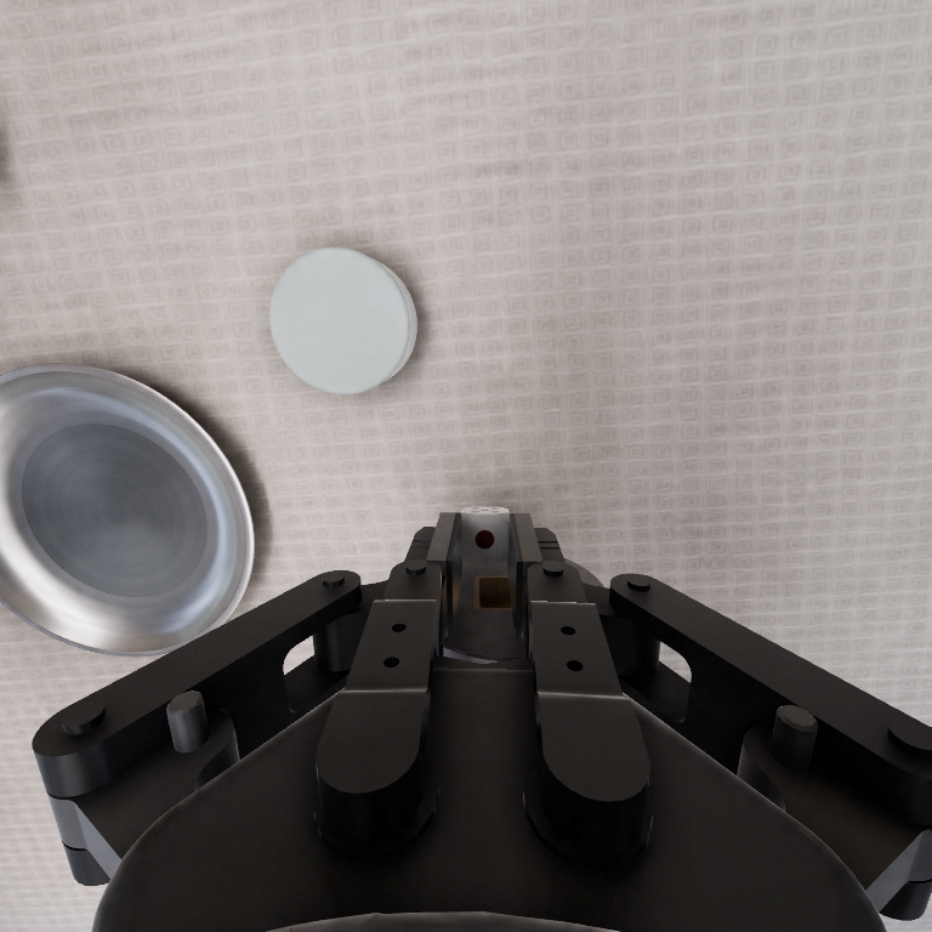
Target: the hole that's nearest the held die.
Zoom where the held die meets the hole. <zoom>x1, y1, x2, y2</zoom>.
<zoom>400, 480, 560, 640</zoom>
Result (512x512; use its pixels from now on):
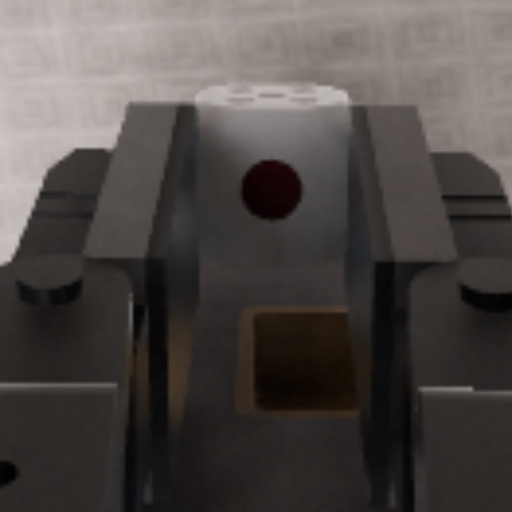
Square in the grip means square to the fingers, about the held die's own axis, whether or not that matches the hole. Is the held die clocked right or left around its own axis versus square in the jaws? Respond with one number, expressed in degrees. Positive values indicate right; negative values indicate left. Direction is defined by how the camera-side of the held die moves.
0
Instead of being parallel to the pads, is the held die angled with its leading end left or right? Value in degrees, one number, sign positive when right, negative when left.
0
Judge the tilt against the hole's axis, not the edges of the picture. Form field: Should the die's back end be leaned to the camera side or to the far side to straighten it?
The back end should be leaned 12° to the camera side.
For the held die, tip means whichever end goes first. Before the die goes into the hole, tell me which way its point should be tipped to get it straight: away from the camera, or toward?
Away
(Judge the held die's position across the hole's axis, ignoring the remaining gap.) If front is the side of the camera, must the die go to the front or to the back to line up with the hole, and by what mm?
To the front, 8 mm.
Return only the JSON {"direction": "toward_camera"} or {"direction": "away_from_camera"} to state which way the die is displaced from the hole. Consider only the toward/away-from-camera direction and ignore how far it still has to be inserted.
{"direction": "away_from_camera"}
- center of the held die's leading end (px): (272, 248)
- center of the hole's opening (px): (342, 358)
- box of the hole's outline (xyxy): [248, 312, 443, 410]
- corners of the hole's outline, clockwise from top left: (253, 312), (427, 313), (443, 410), (248, 408)
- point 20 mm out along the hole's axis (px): (342, 179)
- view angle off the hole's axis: 59 degrees
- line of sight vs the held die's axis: 74 degrees
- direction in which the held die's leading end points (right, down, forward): [0.01, 1.00, 0.08]
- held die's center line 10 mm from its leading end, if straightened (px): (271, 162)
